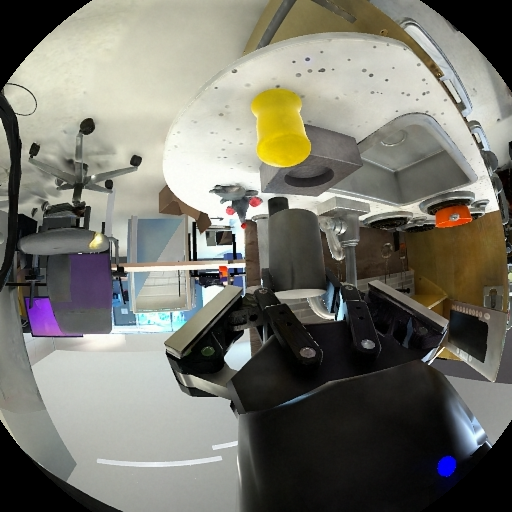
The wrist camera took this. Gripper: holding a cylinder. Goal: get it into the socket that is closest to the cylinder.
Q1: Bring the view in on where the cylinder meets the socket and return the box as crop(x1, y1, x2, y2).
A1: crop(190, 100, 370, 280)
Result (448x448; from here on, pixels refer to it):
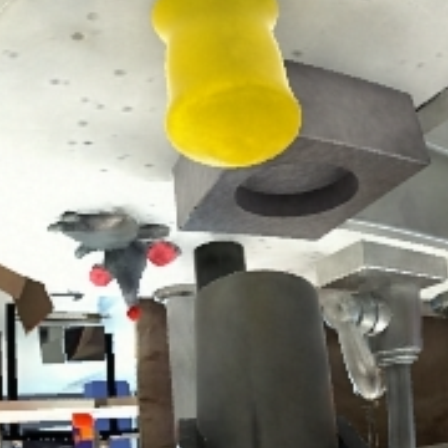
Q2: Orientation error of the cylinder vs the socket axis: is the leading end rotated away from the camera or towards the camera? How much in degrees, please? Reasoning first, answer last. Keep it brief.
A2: If it were straight, the cylinder would be seen about 76° from end-on
It's seen about 61° from end-on
Its back end leans 76 - 61 = 15° towards the camera, so its leading end points away from the camera
Final answer: away, 15°
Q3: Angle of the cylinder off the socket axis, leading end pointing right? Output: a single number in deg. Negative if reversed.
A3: -1
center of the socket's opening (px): [297, 192]
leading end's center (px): [255, 303]
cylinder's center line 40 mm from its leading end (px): [265, 415]
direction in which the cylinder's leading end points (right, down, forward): [-0.01, -0.94, 0.35]
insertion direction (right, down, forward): [-0.06, -0.99, 0.09]
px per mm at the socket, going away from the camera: 1.2
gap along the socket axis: 39.8 mm
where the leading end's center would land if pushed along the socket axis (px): [243, 197]
